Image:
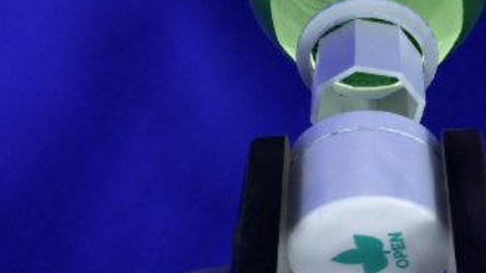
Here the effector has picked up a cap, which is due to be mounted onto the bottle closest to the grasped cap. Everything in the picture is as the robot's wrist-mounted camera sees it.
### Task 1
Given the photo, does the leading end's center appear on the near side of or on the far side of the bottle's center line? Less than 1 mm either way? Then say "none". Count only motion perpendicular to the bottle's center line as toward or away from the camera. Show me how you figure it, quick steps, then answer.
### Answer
Leading end at [366, 165], bottle at [367, 112]
Gap along the axis ≈ 21.2 mm
Pushed straight on, it lands at [366, 95]
Its miss has a component of 16.3 px to the near side
Scale that way ≈ 3.74 px/mm
Offset = 16.3 / 3.74 = 4.4 mm
Answer: near side
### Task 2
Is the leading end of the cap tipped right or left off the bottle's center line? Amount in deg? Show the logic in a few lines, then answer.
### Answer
Leading end at [366, 165]
20 mm back along its center line: [369, 251]
If it were straight, that would be at [367, 245]
The difference has a component of 2.2 px right
At about 5.84 px/mm, that's 2.2 / 5.84 = 0.4 mm
Its back end leans asin(0.4 / 20) = 1° that way, so its leading end points left
Answer: 1 degree left
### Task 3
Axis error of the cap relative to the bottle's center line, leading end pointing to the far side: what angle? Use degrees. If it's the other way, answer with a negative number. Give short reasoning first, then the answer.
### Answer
Leading end at [366, 165]
20 mm back along its center line: [369, 251]
If it were straight, that would be at [367, 245]
The difference has a component of 6.3 px to the far side
At about 3.88 px/mm, that's 6.3 / 3.88 = 1.6 mm
Its back end leans asin(1.6 / 20) = 5° that way, so its leading end points to the near side
Answer: -5
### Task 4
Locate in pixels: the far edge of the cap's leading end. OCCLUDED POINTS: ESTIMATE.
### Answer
[367, 215]
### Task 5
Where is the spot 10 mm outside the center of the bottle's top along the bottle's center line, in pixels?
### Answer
[367, 143]
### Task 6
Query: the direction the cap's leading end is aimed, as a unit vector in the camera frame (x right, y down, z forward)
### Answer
[-0.02, -0.73, 0.69]
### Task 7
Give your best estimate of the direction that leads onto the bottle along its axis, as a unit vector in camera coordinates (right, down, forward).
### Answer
[0.00, -0.67, 0.74]
